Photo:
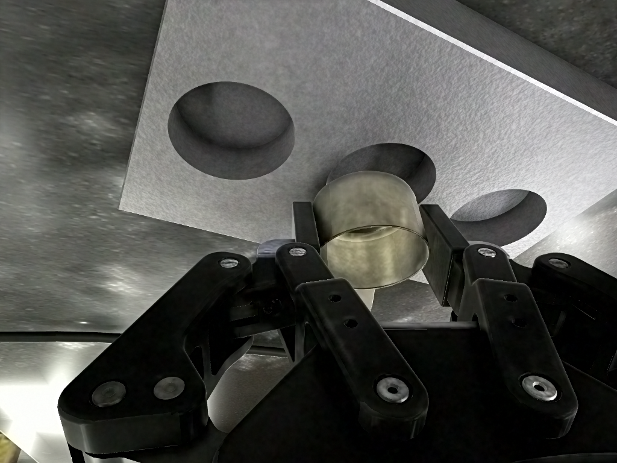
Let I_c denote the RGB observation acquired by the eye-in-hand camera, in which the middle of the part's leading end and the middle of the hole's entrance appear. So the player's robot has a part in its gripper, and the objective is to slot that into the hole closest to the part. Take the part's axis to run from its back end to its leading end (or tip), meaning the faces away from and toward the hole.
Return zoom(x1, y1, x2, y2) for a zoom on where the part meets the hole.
zoom(220, 10, 510, 300)
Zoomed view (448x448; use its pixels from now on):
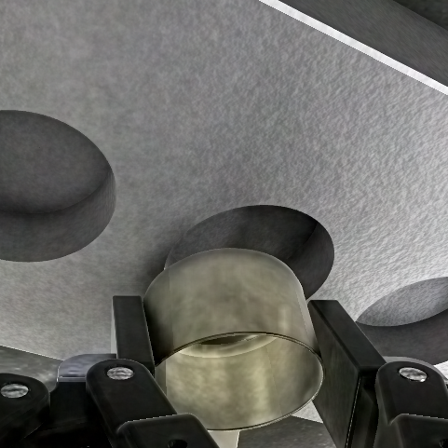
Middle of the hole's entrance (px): (248, 269)
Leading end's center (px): (219, 295)
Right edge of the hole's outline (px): (334, 253)
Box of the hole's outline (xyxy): [164, 205, 334, 322]
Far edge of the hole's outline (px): (255, 320)
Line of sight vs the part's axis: 50.4°
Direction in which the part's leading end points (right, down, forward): [-0.04, -0.80, 0.59]
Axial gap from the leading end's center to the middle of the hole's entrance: 3.3 mm
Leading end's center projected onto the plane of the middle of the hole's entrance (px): (218, 285)
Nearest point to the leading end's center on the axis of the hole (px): (250, 279)

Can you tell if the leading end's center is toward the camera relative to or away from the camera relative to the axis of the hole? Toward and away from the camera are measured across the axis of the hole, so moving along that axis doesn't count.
Away

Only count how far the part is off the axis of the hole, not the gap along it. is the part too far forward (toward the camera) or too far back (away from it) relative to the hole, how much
too far back, 3.8 mm
